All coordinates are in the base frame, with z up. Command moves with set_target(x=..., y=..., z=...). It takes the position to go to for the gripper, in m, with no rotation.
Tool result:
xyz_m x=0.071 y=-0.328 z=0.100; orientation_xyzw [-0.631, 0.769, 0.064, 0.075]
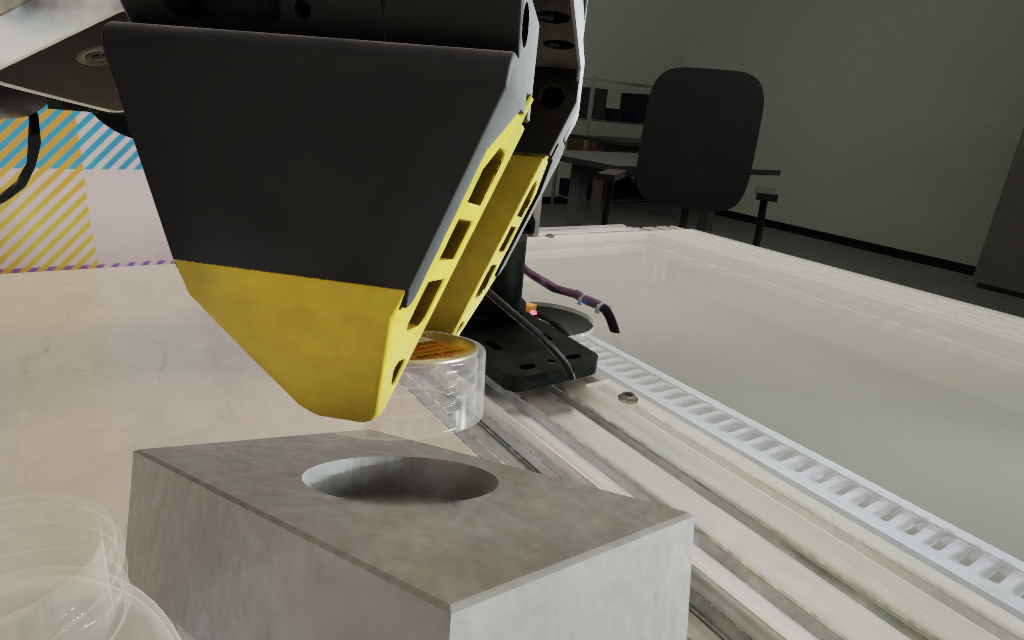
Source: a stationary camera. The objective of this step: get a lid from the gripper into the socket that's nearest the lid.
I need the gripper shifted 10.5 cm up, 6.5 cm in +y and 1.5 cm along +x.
set_target(x=0.086, y=-0.263, z=0.205)
